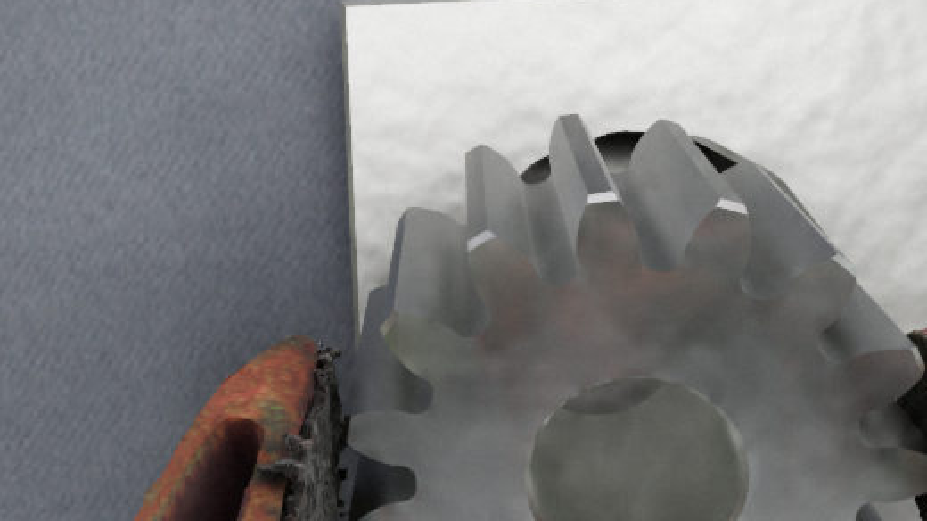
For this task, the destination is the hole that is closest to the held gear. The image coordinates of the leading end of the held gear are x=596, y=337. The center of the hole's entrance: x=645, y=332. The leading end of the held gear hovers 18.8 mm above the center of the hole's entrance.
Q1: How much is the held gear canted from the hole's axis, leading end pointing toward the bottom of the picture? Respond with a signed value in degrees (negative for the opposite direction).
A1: -11

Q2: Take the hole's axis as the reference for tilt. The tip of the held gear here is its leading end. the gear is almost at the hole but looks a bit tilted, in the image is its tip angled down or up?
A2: its tip is angled up.

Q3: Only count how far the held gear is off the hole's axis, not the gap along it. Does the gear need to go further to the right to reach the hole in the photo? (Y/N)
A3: Y

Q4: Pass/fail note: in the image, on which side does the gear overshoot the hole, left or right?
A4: Left

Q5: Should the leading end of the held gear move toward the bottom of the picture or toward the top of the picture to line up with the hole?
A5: down

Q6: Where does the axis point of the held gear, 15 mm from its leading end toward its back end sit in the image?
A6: x=617, y=413

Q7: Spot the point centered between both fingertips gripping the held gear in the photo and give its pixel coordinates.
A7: x=617, y=433

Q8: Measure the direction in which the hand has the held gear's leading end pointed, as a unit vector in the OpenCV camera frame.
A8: [0.06, -0.24, 0.97]

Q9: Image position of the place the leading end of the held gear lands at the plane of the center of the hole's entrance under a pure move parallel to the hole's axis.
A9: x=573, y=299

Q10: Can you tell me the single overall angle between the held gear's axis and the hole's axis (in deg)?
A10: 11
